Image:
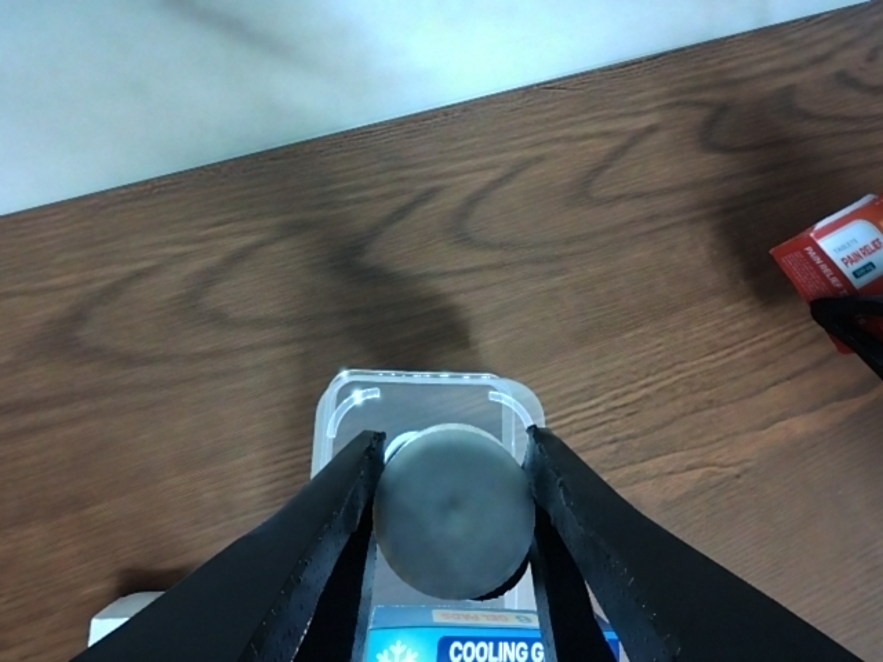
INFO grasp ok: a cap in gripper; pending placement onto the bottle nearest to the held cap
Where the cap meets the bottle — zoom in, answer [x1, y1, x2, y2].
[300, 232, 730, 662]
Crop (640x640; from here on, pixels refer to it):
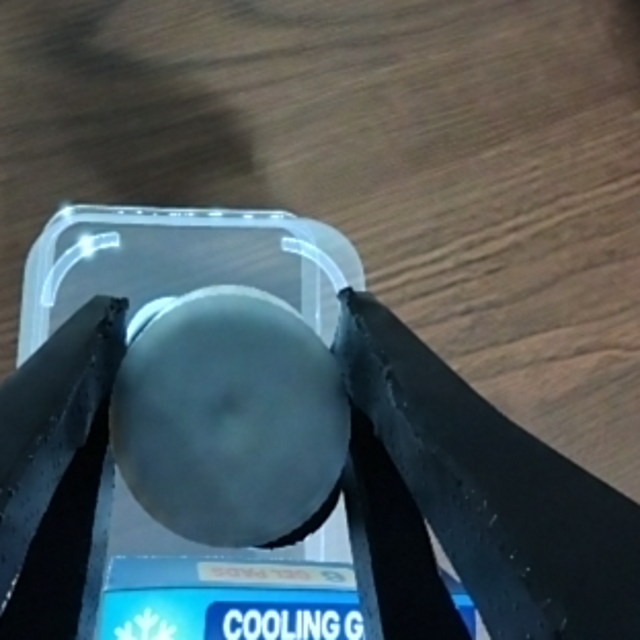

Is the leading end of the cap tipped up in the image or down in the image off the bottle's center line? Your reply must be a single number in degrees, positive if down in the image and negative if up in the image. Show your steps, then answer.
Leading end at (229, 392)
10 mm back along its center line: (229, 409)
If it were straight, that would be at (240, 406)
The difference has a component of 2.3 px down in the image
At about 8.17 px/mm, that's 2.3 / 8.17 = 0.3 mm
Its back end leans asin(0.3 / 10) = 2° that way, so its leading end points up in the image
Answer: -2

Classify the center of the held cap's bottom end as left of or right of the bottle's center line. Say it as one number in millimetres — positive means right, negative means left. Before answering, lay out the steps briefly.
Leading end at (229, 392), bottle at (269, 463)
Gap along the axis ≈ 7.0 mm
Pushed straight on, it lands at (223, 383)
Its miss has a component of 45.9 px left
Scale that way ≈ 6.4 px/mm
Offset = 45.9 / 6.4 = 7.2 mm
Answer: -7.2

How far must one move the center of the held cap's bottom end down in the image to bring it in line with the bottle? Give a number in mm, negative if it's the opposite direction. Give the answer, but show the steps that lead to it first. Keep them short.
Leading end at (229, 392), bottle at (269, 463)
Gap along the axis ≈ 7.0 mm
Pushed straight on, it lands at (223, 383)
Its miss has a component of 81.7 px up in the image
Scale that way ≈ 6.88 px/mm
Offset = 81.7 / 6.88 = 11.9 mm
Answer: 11.9

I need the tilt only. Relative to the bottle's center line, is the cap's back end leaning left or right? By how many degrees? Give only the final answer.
8° left

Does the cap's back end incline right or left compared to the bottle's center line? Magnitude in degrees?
8° left
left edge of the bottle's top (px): (187, 466)
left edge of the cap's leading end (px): (124, 391)
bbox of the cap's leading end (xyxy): [124, 284, 334, 504]
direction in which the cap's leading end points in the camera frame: [0.03, 0.15, 0.99]
